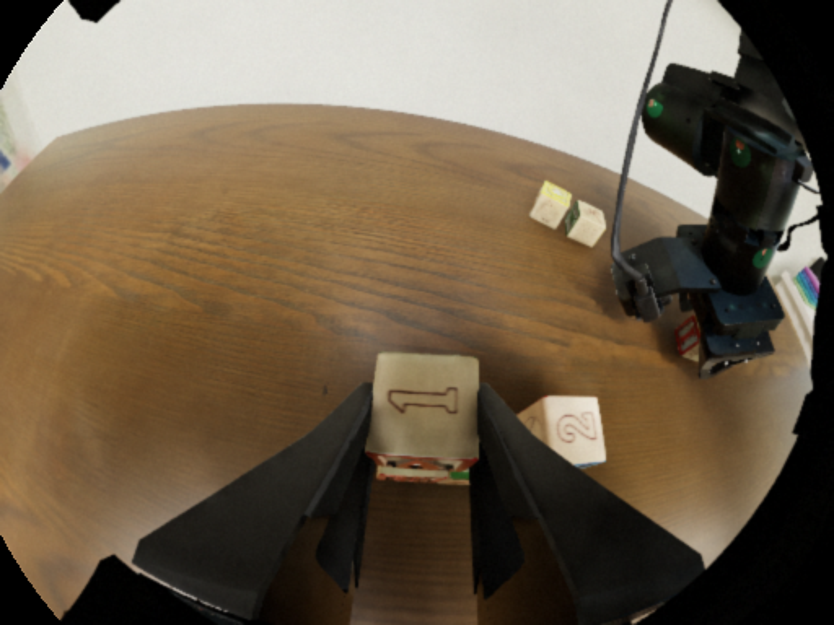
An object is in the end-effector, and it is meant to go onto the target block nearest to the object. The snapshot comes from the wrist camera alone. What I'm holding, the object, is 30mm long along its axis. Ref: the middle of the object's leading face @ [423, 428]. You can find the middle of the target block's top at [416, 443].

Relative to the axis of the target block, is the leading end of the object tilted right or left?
right
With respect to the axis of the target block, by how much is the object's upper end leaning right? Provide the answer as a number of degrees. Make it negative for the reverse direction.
-10
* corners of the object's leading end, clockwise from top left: [386, 386], [465, 391], [463, 471], [377, 466]
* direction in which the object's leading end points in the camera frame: [0.00, 0.55, 0.83]
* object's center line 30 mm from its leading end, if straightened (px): [443, 403]
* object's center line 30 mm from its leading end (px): [425, 403]
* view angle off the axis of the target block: 14°
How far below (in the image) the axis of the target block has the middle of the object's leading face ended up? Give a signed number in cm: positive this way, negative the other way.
0.00
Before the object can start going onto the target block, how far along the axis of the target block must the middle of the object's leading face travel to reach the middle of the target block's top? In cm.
Unclear when looking along the axis: probably 2.00 to 3.60 cm. A side view would settle it.
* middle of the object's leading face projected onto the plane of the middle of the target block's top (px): [410, 443]
